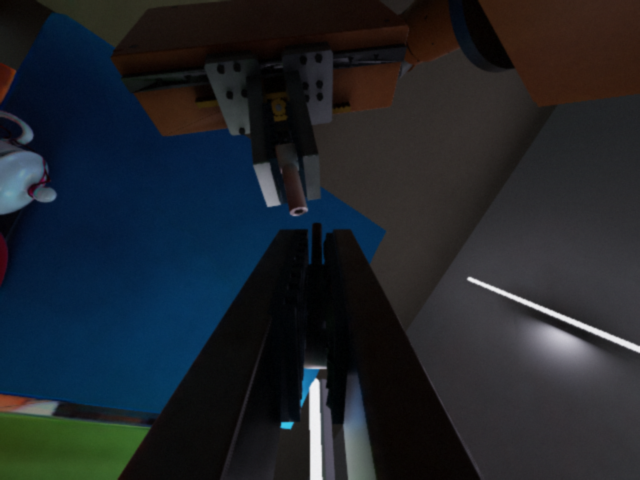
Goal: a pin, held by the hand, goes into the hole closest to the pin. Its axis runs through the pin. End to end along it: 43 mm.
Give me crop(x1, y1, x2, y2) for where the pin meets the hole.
crop(230, 190, 360, 320)
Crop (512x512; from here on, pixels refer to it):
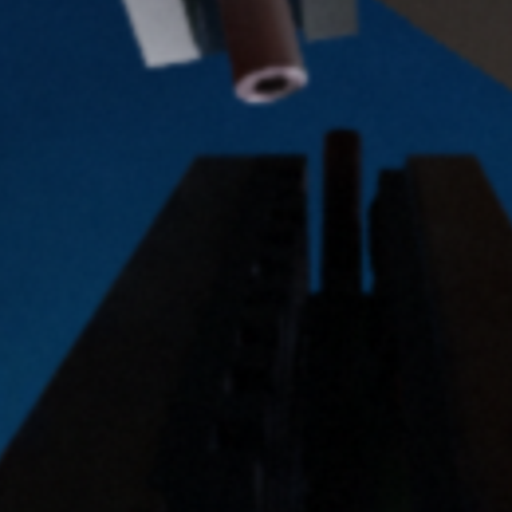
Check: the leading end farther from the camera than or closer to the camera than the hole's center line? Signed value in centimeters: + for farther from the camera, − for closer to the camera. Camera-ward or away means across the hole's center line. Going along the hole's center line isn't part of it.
-0.01
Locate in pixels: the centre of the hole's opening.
(271, 83)
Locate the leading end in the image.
(342, 133)
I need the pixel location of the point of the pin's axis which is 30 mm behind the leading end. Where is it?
(339, 501)
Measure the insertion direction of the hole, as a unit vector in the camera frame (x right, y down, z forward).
[-0.18, -0.92, 0.33]
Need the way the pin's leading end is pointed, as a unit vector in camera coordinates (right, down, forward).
[0.00, -0.93, 0.37]
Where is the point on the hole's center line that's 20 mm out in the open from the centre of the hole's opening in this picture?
(308, 302)
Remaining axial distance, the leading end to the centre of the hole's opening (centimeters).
0.60 cm
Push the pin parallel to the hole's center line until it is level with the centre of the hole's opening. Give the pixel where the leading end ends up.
(330, 72)
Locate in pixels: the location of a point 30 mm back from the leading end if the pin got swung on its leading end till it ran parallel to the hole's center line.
(414, 495)
